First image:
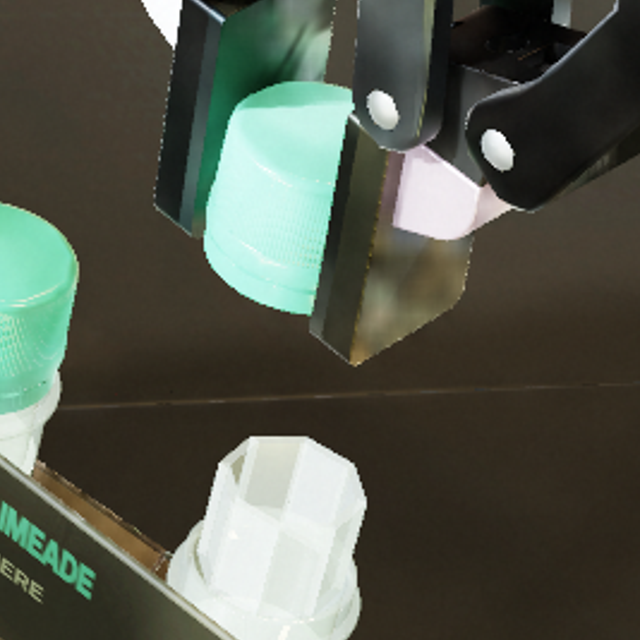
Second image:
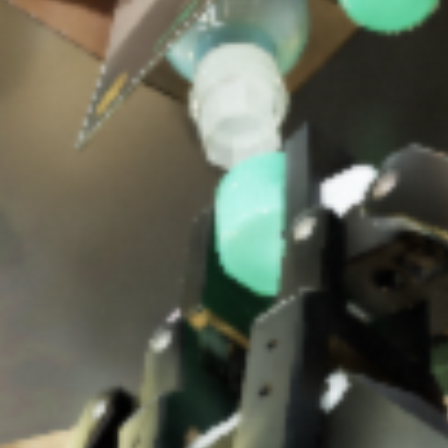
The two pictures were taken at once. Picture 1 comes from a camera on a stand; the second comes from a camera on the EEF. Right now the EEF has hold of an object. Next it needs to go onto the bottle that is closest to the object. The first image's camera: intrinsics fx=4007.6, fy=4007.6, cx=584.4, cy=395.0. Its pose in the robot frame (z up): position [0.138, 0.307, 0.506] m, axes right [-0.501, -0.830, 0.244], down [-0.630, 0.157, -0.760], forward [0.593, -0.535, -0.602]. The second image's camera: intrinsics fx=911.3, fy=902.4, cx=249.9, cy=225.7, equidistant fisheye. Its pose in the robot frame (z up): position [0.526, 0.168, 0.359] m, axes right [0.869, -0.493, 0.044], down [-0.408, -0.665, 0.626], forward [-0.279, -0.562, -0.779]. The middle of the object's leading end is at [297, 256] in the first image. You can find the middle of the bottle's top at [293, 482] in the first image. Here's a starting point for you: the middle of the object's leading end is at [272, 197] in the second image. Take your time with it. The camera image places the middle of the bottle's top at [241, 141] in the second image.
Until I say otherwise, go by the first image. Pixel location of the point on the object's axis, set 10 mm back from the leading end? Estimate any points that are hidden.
[312, 195]

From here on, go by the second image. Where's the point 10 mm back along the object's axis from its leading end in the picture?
[276, 225]

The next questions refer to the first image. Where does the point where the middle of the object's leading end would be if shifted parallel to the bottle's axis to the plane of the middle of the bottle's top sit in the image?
[248, 447]

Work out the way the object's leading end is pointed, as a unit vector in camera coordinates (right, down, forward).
[-0.23, 0.77, 0.59]

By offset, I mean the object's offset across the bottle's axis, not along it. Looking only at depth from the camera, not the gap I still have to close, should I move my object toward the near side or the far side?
Toward the near side.

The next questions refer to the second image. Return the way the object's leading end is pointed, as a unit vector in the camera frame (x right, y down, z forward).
[-0.05, -0.62, 0.78]

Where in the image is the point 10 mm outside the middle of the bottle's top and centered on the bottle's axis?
[242, 163]

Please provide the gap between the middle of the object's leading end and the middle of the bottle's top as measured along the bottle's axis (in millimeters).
33

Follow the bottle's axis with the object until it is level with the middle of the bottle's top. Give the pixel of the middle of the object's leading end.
[264, 119]

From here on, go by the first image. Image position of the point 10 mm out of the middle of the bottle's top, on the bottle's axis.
[308, 426]
